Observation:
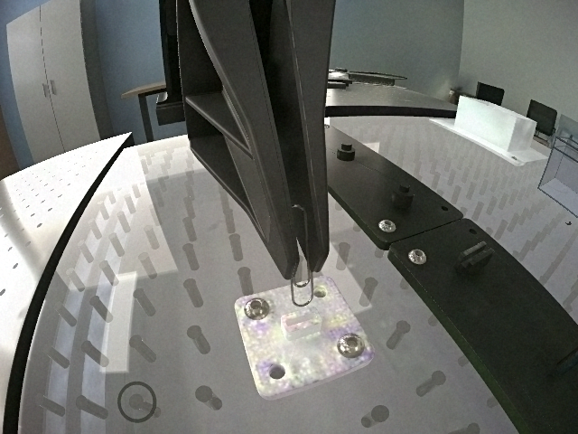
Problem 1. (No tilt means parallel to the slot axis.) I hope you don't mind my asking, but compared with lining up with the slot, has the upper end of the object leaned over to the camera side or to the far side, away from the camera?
Far side
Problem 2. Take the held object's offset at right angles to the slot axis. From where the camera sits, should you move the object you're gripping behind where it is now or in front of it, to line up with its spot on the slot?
In front
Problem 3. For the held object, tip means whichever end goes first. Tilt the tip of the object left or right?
Left
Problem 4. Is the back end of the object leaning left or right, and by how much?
Left, 5.5°
